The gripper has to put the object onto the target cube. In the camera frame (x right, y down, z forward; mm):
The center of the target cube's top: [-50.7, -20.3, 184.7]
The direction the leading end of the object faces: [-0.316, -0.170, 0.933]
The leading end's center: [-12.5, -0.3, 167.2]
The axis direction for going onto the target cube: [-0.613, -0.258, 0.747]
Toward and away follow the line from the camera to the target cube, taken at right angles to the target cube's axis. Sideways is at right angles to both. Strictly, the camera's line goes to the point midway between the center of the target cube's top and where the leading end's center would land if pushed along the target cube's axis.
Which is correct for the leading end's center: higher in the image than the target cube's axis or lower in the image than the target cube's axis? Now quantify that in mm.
Lower, 3.0 mm
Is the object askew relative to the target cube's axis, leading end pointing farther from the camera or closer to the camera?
Farther
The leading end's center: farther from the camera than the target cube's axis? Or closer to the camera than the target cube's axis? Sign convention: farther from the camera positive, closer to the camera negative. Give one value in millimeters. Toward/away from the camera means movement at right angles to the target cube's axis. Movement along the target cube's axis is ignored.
20.5
